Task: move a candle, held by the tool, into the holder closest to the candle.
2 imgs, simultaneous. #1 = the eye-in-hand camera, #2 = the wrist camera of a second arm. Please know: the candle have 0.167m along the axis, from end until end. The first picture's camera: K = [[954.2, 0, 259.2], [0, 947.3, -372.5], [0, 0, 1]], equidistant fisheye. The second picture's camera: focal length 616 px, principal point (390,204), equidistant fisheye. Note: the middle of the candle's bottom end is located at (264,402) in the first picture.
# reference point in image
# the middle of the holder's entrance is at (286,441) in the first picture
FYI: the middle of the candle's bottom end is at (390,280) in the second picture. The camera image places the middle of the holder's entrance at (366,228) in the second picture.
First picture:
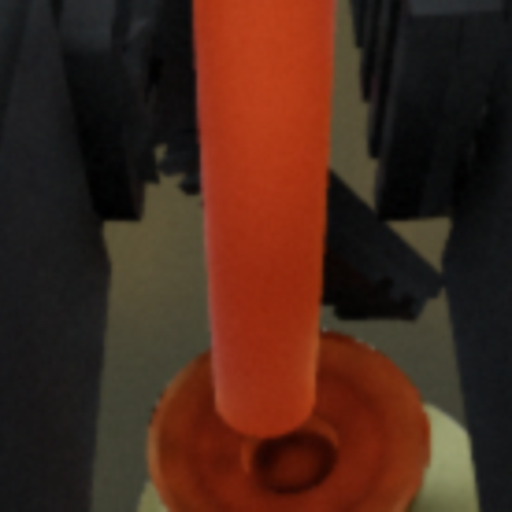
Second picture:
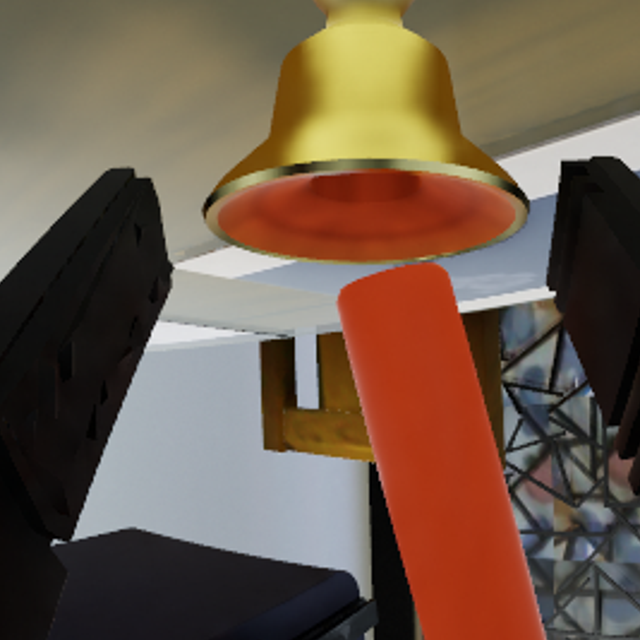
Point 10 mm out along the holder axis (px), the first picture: (278,420)
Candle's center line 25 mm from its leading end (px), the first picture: (264,290)
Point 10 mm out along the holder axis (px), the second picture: (368,321)
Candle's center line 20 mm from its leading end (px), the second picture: (442,477)
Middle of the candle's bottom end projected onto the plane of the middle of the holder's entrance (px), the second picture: (388,218)
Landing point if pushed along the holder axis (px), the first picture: (270,416)
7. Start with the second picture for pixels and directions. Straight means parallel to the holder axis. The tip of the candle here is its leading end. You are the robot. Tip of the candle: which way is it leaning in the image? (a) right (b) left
b
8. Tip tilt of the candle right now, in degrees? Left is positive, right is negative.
+13°
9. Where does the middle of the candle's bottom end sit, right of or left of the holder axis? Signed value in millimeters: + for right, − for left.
2
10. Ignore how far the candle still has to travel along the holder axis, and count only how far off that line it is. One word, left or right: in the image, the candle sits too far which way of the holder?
right
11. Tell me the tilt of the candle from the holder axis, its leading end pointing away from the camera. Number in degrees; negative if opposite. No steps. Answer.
0
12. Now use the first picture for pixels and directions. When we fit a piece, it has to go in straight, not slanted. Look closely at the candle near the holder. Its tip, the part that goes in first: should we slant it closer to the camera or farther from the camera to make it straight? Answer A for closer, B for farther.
B
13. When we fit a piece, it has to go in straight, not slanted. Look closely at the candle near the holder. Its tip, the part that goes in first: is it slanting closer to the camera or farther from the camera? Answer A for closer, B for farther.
A
